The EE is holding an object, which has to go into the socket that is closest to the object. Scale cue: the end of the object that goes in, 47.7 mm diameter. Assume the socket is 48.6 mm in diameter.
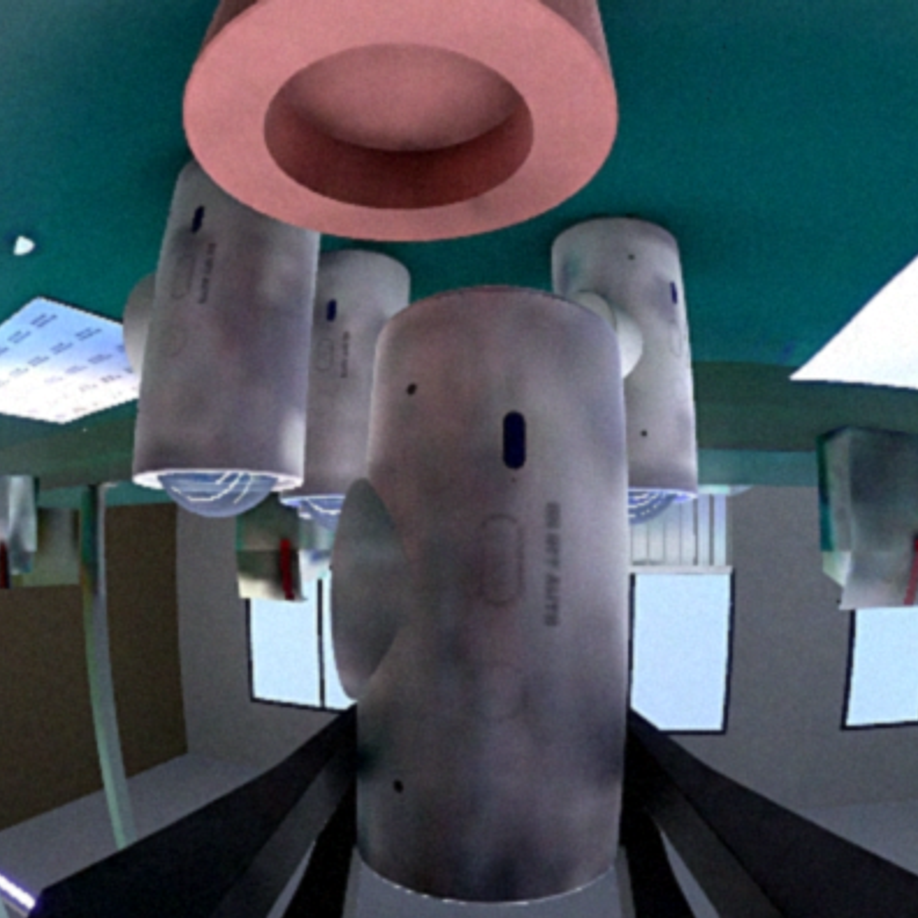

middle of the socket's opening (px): [397, 139]
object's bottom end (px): [498, 348]
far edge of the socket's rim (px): [405, 209]
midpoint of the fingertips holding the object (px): [489, 727]
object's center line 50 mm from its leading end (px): [494, 604]
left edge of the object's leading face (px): [378, 345]
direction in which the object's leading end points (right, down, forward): [0.03, -0.99, 0.11]
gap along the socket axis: 3.38 cm
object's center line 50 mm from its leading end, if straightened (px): [499, 603]
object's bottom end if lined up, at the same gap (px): [387, 296]
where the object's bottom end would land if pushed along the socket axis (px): [496, 208]
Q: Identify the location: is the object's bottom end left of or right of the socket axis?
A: right
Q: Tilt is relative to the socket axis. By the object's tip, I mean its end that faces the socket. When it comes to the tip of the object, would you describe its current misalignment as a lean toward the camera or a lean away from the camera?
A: Away
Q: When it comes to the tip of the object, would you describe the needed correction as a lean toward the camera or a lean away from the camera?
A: Toward
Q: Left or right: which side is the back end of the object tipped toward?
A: Left
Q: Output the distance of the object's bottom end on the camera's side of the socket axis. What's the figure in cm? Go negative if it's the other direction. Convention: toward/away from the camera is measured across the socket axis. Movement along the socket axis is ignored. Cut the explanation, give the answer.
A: -2.37
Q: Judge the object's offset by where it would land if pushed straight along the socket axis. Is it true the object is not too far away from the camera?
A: No
